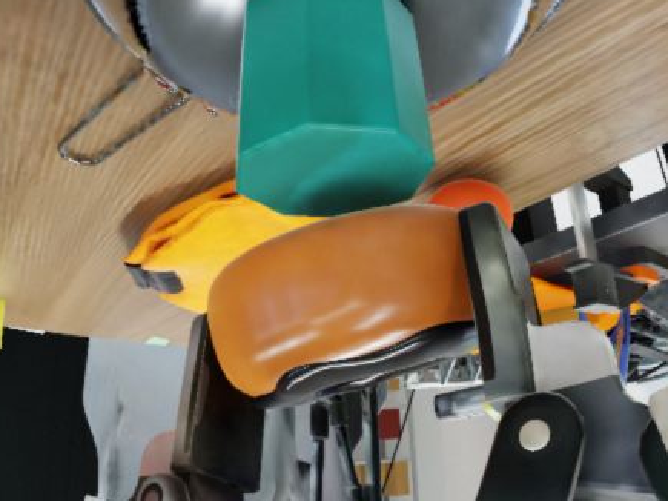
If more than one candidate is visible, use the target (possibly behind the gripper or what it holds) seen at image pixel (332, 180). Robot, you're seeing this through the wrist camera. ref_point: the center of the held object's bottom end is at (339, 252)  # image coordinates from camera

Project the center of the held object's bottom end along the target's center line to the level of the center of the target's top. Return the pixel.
(337, 210)
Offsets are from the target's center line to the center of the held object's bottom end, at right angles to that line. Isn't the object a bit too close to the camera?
No
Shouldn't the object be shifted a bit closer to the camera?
Yes
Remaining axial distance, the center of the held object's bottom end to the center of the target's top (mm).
9.7 mm
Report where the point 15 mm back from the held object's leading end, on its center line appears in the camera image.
(356, 320)
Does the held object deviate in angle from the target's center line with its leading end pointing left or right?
Left
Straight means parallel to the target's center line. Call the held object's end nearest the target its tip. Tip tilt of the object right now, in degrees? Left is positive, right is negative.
+11°
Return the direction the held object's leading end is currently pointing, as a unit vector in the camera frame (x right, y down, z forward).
[-0.24, -0.94, 0.25]
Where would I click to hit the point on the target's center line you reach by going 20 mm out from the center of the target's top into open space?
(337, 278)
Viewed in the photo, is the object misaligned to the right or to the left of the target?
Right
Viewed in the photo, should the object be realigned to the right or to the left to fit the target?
Left
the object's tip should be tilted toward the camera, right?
no
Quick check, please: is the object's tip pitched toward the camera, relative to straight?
Yes
